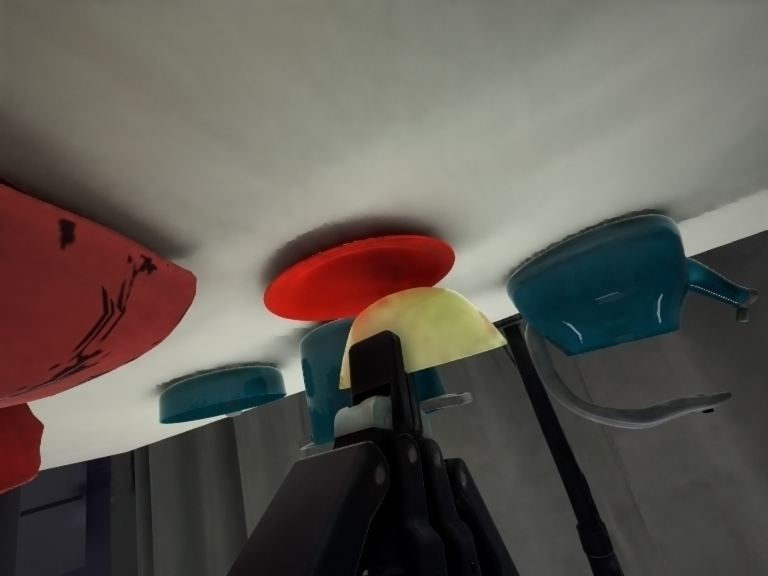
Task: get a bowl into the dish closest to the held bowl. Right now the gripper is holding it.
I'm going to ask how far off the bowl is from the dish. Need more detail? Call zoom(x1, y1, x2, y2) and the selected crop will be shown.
zoom(240, 90, 630, 480)
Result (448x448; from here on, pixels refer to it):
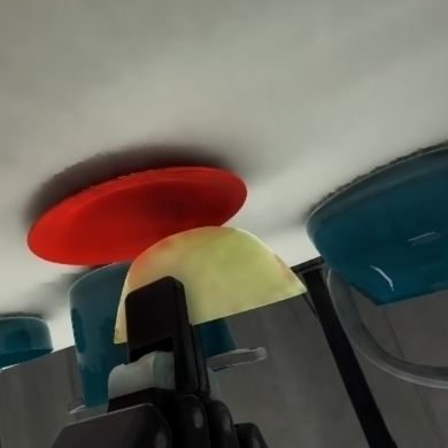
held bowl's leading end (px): (185, 237)
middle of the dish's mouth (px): (139, 226)
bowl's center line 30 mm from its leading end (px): (205, 303)
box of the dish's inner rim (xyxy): [41, 178, 230, 261]
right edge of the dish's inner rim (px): (230, 200)
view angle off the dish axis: 70 degrees
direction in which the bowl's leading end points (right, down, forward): [-0.26, -0.94, 0.22]
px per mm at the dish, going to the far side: 0.8
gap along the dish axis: 11 mm
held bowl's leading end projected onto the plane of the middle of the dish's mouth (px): (178, 214)
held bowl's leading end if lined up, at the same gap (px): (145, 249)
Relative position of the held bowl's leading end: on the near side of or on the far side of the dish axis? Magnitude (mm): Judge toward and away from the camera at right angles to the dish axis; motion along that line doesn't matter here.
near side, 1 mm
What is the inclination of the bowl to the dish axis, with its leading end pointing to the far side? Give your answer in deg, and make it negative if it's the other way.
-6
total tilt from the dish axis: 6 degrees
